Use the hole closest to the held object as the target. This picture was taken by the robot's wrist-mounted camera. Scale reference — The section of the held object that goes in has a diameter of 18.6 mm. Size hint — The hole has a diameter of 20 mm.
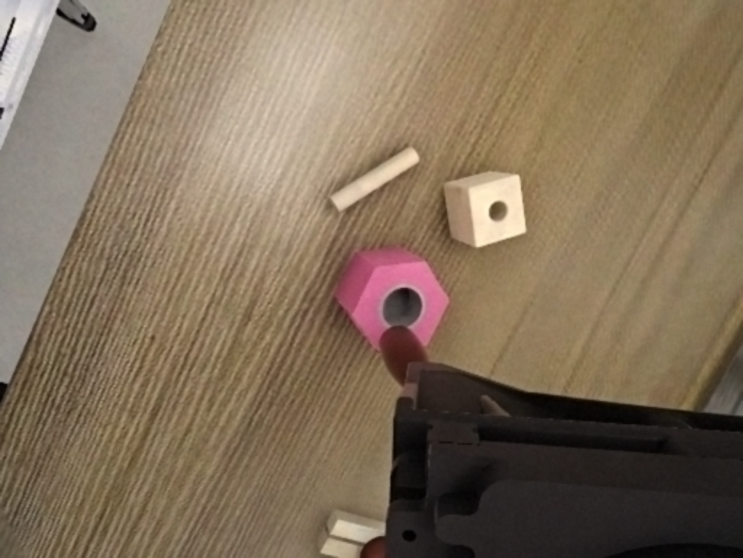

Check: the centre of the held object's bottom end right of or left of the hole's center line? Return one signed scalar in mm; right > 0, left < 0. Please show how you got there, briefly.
Leading end at [397, 342], hole at [402, 308]
Gap along the axis ≈ 12.8 mm
Pushed straight in, it lands at [387, 333]
Its miss has a component of 14.4 px left
Scale that way ≈ 2.0 px/mm
Offset = 14.4 / 2.0 = 7.2 mm
Answer: -7.2
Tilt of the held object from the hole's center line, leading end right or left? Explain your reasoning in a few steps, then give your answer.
Leading end at [397, 342]
20 mm back along its center line: [406, 360]
If it were straight, that would be at [414, 360]
The difference has a component of 7.5 px left
At about 2.26 px/mm, that's 7.5 / 2.26 = 3.3 mm
Its tail end leans asin(3.3 / 20) = 9° that way, so its leading end points right
Answer: Right
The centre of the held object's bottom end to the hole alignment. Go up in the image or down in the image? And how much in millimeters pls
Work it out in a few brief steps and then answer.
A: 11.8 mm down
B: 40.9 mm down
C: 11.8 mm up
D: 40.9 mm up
Leading end at [397, 342], hole at [402, 308]
Gap along the axis ≈ 12.8 mm
Pushed straight in, it lands at [387, 333]
Its miss has a component of 23.7 px down in the image
Scale that way ≈ 2.0 px/mm
Offset = 23.7 / 2.0 = 11.8 mm
Answer: C
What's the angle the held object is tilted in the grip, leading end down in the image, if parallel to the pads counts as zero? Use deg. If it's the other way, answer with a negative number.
1
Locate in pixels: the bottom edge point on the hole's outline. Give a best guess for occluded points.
[402, 328]
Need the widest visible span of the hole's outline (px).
43
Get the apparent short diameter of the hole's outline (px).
37
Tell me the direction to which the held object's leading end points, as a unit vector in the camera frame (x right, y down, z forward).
[-0.14, -0.25, 0.96]
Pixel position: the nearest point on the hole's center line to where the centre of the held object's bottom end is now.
[412, 316]
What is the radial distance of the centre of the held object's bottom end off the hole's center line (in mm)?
13.9
